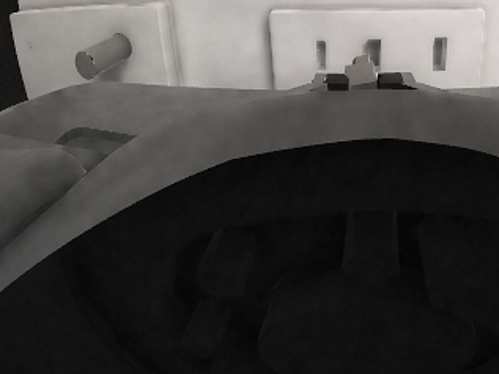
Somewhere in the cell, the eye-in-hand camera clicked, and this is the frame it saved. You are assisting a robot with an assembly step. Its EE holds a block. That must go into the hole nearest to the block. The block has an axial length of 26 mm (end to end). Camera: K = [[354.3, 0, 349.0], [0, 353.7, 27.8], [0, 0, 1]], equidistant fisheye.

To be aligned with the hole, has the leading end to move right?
Yes
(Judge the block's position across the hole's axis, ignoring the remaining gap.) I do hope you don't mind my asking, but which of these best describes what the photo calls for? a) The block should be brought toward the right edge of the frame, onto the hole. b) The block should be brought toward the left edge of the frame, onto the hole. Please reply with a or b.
a
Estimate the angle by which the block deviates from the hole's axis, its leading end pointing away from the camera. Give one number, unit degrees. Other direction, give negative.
-12
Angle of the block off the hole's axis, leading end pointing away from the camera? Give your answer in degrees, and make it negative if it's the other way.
-12
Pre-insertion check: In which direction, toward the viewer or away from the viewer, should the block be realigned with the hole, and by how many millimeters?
Away from the viewer, 1.7 mm
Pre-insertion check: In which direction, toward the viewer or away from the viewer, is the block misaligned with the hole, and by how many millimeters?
Toward the viewer, 1.7 mm
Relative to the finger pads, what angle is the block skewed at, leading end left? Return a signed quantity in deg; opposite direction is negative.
0
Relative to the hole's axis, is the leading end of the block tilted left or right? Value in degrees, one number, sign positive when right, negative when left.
2
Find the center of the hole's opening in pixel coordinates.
[371, 56]
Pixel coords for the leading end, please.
[363, 70]
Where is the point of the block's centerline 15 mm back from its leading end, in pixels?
[364, 89]
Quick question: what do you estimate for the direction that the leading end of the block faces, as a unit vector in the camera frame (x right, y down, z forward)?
[0.02, -0.44, 0.90]
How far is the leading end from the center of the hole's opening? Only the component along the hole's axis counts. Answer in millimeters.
Can't tell exactly at this size: about 7 to 27 mm. A closer look would settle it.
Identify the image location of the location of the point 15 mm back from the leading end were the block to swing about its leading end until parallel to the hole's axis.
[364, 82]
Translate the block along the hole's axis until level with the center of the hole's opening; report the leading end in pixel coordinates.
[362, 54]
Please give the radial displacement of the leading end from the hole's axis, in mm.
5.0 mm
